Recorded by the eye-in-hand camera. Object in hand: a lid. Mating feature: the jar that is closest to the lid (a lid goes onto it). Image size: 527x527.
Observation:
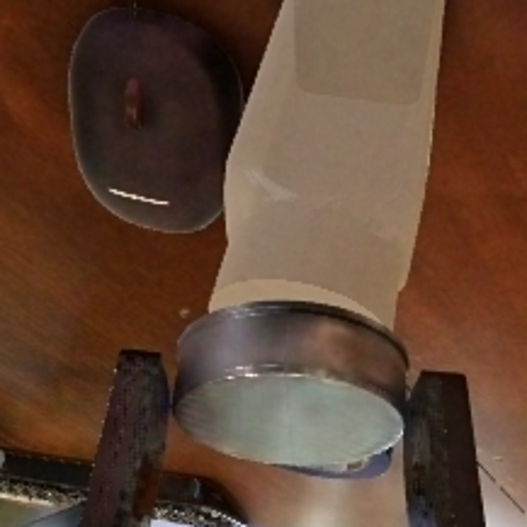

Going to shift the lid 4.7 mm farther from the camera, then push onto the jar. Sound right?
Not yet. Tilt the lid's back end 8° left and 2° farther from the camera, pivoting on its leading end. Then make that move, and guide it straight on.
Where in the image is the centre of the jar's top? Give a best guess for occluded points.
[298, 331]
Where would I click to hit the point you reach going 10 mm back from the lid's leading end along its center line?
[289, 413]
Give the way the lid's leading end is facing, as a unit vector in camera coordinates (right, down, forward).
[0.05, -0.73, 0.68]
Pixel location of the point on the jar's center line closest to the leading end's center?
[289, 370]
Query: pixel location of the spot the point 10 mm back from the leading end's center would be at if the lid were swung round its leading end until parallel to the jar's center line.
[280, 412]
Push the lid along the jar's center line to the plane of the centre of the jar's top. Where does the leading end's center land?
[301, 321]
